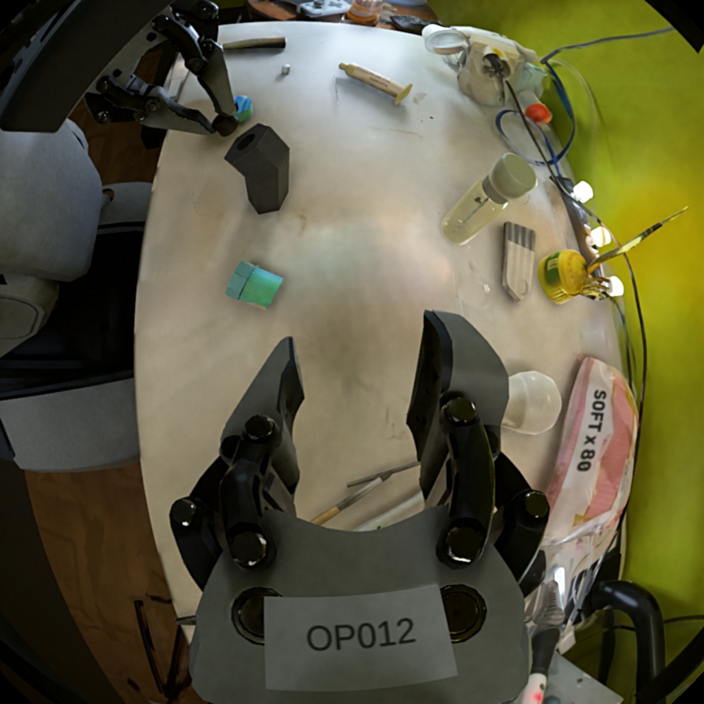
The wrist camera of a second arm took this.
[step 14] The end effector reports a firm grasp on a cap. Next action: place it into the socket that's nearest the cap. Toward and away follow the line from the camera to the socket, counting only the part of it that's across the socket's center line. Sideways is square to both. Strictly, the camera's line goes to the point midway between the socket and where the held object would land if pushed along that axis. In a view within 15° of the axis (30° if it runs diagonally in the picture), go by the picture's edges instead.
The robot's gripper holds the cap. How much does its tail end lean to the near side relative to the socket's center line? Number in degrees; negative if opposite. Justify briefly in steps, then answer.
If it were straight, the cap would be seen about 72° from end-on
It's seen about 60° from end-on
Its tail end leans 72 - 60 = 12° to the near side, so its leading end points to the far side
Answer: 12
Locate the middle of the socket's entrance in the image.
(245, 142)
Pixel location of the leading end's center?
(230, 127)
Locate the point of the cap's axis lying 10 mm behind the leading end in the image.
(221, 119)
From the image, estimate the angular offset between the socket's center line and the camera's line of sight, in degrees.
69°
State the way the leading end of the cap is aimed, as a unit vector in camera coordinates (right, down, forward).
[0.35, 0.07, 0.93]
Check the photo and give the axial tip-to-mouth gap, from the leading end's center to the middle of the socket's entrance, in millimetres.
17.9 mm
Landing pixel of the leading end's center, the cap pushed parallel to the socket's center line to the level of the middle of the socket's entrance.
(246, 143)
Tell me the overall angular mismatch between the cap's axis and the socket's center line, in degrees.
13°
